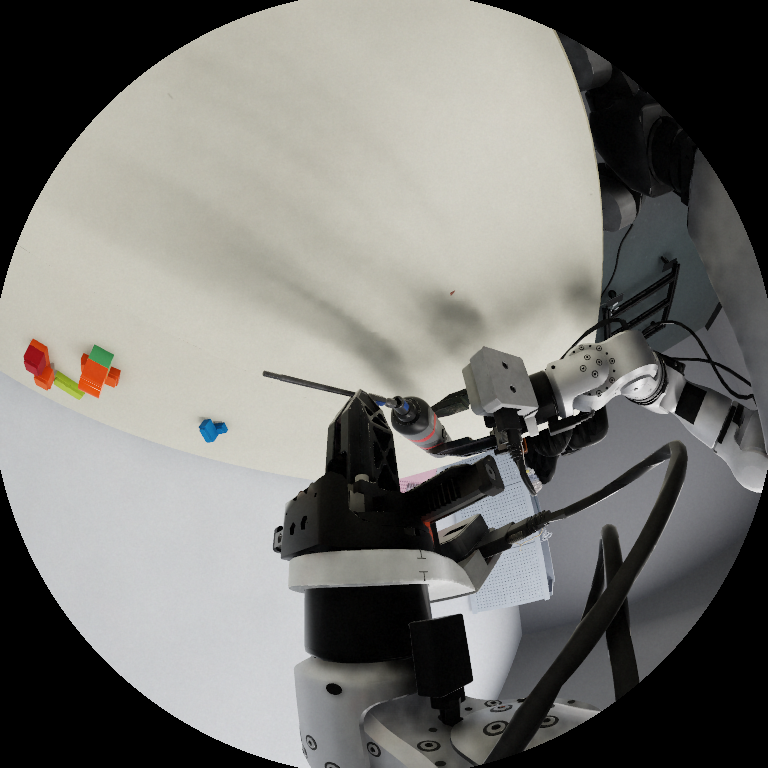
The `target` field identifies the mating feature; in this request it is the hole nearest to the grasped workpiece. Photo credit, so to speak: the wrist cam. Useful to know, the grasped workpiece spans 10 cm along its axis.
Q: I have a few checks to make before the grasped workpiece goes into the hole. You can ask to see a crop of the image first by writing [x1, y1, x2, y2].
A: [340, 360, 440, 460]
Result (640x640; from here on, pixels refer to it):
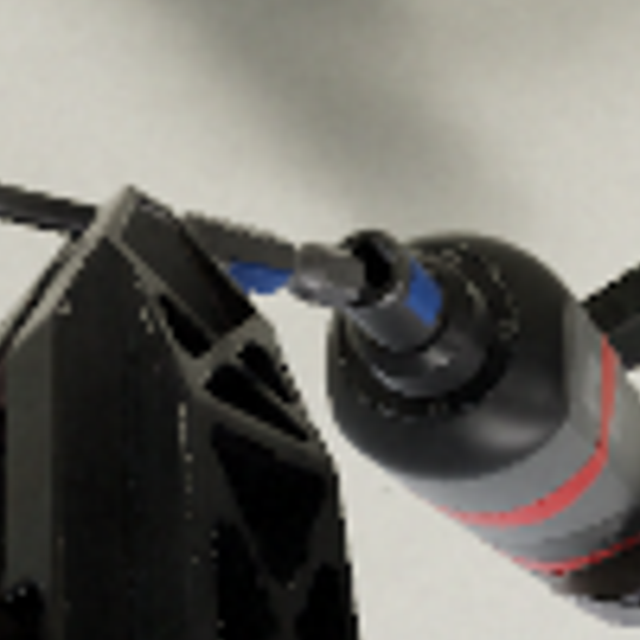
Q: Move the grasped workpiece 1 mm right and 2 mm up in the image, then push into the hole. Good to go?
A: No. Tilt the grasped workpiece's back end 20° right and 7° up in the image, pivoting on its leading end. Then make that move, and guide it straight in.
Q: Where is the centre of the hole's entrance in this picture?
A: (364,268)
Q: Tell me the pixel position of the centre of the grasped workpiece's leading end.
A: (345,280)
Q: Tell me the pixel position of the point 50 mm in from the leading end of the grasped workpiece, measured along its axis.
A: (4,202)
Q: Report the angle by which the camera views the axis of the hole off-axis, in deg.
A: 28°
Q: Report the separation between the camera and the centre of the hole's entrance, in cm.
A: 20.1 cm
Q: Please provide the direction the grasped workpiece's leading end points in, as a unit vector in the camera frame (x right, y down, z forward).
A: [0.66, 0.20, 0.72]
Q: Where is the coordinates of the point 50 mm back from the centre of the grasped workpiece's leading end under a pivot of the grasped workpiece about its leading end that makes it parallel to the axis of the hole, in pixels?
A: (156,94)
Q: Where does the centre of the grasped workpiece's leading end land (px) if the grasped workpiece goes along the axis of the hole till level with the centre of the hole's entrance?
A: (355,290)
